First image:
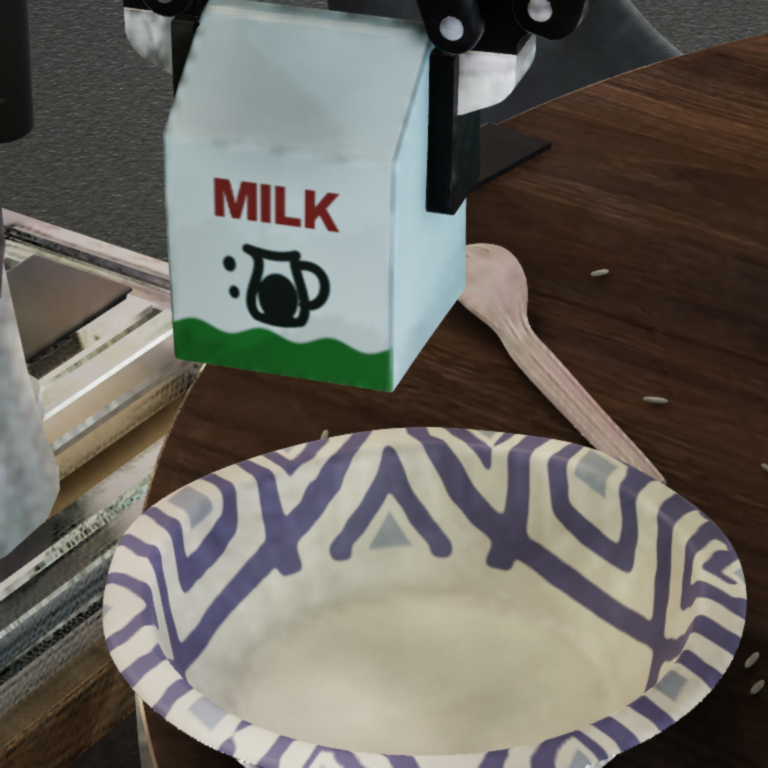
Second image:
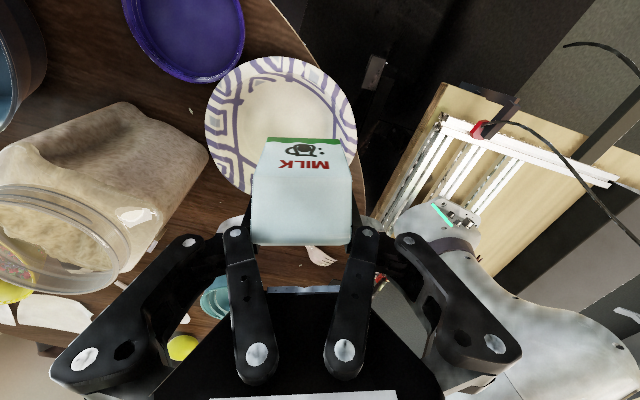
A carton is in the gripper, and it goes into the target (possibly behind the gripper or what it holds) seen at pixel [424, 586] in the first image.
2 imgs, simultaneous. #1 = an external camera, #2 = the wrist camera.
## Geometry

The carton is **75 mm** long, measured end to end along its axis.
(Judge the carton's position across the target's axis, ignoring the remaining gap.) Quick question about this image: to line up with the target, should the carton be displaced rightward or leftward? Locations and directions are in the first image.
It should be displaced rightward.
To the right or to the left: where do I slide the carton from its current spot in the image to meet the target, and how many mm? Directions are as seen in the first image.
To the right, 22.5 mm
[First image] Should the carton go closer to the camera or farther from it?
Farther
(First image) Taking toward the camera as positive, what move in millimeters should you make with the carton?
-1.4 mm
